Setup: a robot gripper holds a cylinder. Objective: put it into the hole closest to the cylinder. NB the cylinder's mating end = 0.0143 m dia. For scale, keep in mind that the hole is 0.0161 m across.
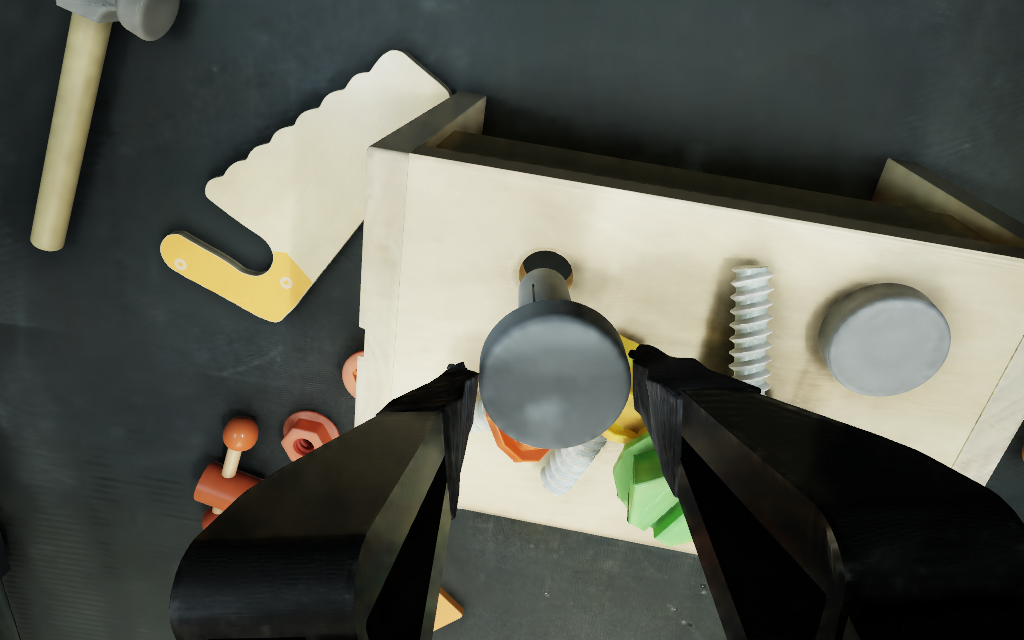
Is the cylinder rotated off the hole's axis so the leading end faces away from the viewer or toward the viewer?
away
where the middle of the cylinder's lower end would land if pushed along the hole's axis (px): [546, 275]

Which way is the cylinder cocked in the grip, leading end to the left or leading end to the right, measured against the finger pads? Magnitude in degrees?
0 degrees
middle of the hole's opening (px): [545, 276]
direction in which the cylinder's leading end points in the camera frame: [-0.01, -0.41, 0.91]
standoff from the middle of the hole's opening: 11.3 mm
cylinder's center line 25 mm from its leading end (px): [547, 328]
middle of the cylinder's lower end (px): [543, 290]
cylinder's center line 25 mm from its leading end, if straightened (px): [535, 330]

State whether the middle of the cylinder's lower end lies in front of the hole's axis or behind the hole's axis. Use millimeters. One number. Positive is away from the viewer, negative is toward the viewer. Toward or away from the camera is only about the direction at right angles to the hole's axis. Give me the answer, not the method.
-0.1
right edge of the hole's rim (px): [572, 281]
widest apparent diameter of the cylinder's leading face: 50 px
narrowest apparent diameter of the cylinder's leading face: 46 px
